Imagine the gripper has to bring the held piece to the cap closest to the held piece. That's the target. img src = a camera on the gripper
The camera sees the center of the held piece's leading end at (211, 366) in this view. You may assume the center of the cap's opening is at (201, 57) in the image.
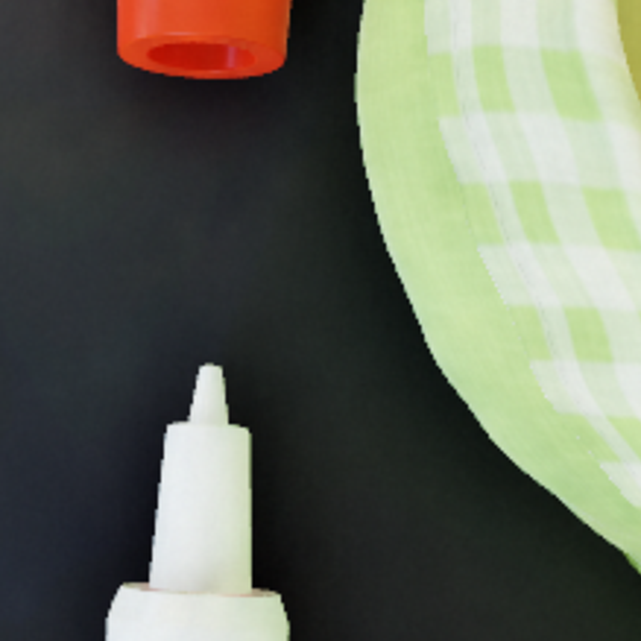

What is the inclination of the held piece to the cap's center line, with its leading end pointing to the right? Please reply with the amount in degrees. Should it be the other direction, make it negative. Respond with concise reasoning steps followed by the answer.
Leading end at (211, 366)
20 mm back along its center line: (201, 567)
If it were straight, that would be at (200, 565)
The difference has a component of 0.8 px to the right
At about 10.03 px/mm, that's 0.8 / 10.03 = 0.1 mm
Its tail end leans asin(0.1 / 20) = 0° that way
Answer: 0
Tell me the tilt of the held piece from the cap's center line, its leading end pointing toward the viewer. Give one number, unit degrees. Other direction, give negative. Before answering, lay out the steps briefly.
Leading end at (211, 366)
20 mm back along its center line: (201, 567)
If it were straight, that would be at (200, 565)
The difference has a component of 3.7 px toward the viewer
At about 1.59 px/mm, that's 3.7 / 1.59 = 2.3 mm
Its tail end leans asin(2.3 / 20) = 7° that way, so its leading end points away from the viewer
Answer: -7
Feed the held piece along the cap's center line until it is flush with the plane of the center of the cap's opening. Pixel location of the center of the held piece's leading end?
(225, 65)
